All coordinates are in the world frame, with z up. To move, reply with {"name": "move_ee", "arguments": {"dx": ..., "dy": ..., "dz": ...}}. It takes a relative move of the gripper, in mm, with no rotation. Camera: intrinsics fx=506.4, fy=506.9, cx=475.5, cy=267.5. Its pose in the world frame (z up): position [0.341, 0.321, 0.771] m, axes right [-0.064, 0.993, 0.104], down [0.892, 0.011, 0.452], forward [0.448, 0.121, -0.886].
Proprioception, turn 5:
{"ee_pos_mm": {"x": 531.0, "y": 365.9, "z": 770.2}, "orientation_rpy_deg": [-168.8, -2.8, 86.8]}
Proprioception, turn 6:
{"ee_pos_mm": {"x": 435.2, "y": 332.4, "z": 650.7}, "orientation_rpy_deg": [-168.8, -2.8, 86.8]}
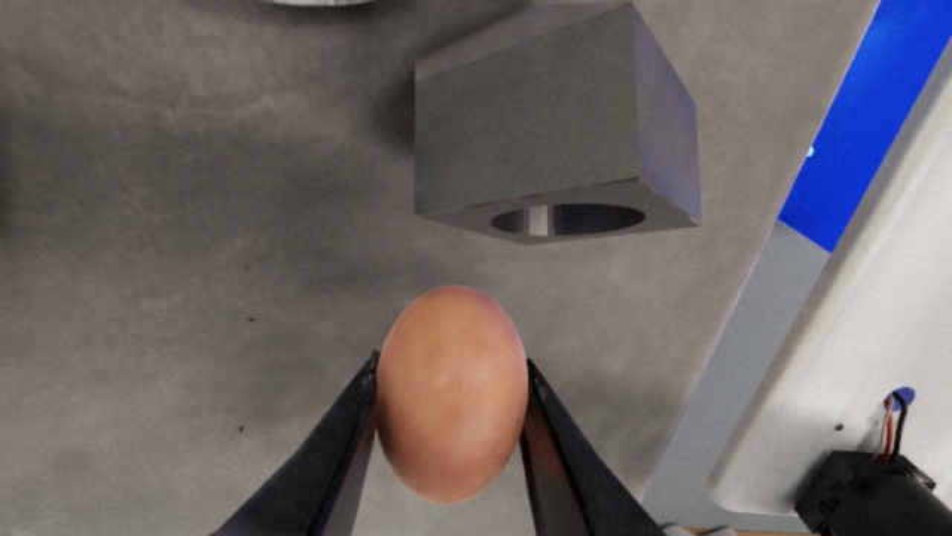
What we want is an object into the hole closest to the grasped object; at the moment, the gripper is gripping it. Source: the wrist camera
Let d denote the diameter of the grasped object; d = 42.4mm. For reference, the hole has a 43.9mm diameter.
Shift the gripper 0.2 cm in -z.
{"name": "move_ee", "arguments": {"dx": 0.0, "dy": 0.0, "dz": -2.0}}
